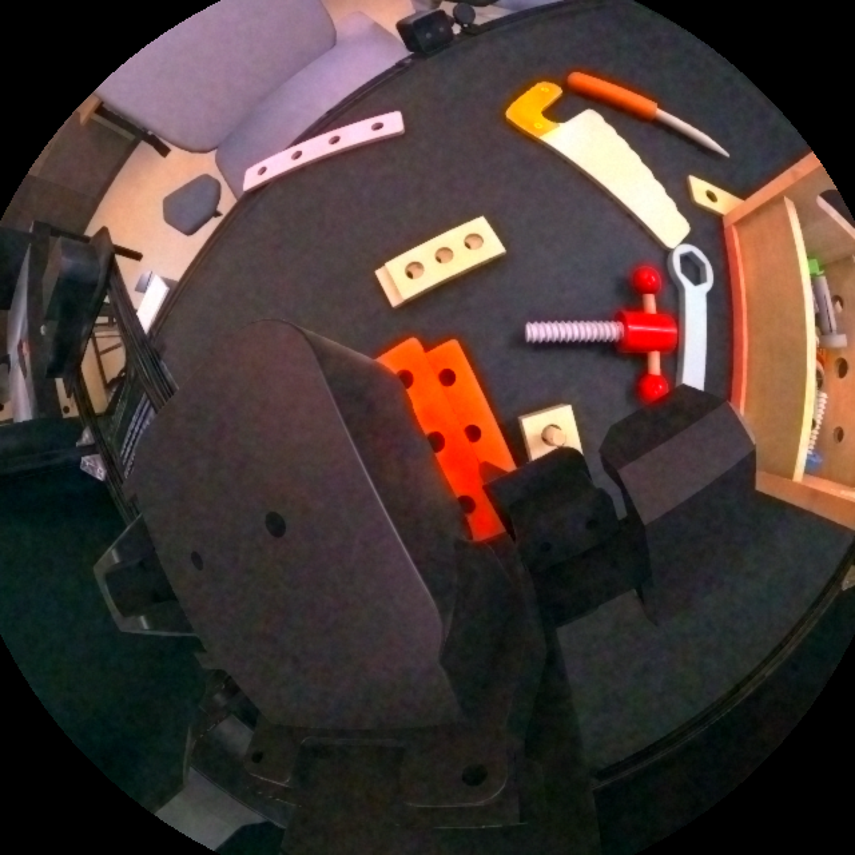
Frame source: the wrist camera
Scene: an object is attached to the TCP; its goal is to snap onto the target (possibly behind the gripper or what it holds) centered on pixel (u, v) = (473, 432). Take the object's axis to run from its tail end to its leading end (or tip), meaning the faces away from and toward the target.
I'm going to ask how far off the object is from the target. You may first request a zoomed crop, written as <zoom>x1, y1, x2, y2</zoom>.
<zoom>250, 250, 630, 630</zoom>
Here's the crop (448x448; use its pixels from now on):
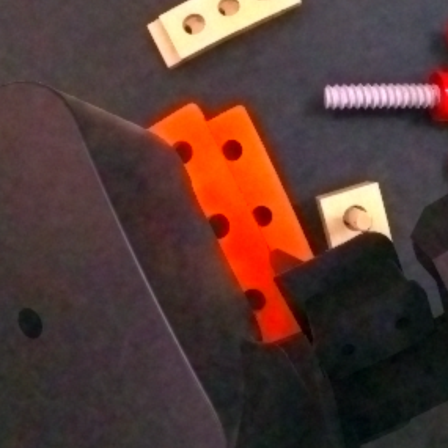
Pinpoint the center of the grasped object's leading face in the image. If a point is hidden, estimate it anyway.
(221, 227)
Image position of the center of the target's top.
(262, 215)
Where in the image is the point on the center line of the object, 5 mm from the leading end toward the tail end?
(218, 227)
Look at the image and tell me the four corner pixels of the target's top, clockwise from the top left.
(188, 128), (244, 101), (332, 300), (277, 322)
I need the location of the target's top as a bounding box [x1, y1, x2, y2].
[188, 101, 332, 322]
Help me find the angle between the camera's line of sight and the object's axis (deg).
13
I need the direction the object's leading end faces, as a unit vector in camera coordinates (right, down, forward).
[0.25, 0.01, 0.97]
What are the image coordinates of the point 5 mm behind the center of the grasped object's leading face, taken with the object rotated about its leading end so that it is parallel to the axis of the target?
(219, 229)
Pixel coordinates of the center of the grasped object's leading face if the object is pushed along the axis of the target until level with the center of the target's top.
(228, 220)
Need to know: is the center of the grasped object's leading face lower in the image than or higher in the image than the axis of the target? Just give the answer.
Lower
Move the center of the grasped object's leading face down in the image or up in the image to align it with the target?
Up
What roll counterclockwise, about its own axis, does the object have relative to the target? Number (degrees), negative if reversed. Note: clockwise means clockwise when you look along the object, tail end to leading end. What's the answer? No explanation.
2
